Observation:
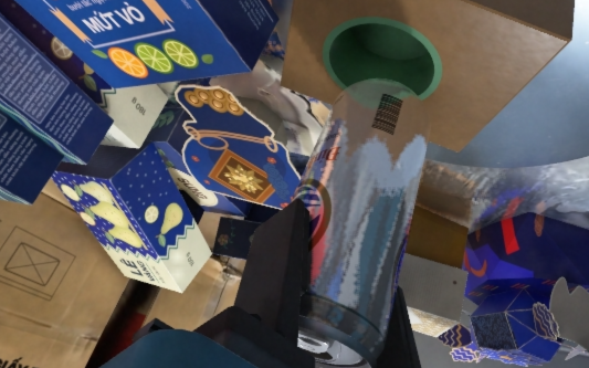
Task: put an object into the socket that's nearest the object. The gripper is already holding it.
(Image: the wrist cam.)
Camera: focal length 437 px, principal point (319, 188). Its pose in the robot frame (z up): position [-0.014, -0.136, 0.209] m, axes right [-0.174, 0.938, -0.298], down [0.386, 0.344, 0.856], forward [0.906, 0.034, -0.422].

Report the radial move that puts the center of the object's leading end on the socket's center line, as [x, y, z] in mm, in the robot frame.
[-17.7, -10.7, 0.0]
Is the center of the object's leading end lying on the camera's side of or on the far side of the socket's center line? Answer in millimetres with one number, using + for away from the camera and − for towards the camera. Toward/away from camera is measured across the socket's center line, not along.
19
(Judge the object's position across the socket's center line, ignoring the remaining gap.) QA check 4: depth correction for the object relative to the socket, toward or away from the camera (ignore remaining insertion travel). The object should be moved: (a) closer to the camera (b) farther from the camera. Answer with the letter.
a
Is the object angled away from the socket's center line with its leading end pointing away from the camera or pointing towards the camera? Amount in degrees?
away, 12°
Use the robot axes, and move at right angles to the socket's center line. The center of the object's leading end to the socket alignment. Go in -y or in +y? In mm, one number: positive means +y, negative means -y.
-11
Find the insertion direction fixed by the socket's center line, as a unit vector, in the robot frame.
[0.00, 0.00, -1.00]
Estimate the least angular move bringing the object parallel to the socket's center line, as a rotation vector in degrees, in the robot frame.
[-2, 12, 0]
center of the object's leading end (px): (382, 113)
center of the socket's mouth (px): (380, 66)
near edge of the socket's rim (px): (391, 26)
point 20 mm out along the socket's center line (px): (370, 96)
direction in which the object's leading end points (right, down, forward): [0.29, -0.74, 0.60]
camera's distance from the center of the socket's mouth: 23.8 cm
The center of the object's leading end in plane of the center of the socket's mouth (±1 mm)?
no
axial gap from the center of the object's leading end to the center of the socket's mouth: 14 mm
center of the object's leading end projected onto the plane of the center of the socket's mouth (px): (388, 93)
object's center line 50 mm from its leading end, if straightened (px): (358, 192)
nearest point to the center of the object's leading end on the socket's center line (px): (373, 87)
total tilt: 12°
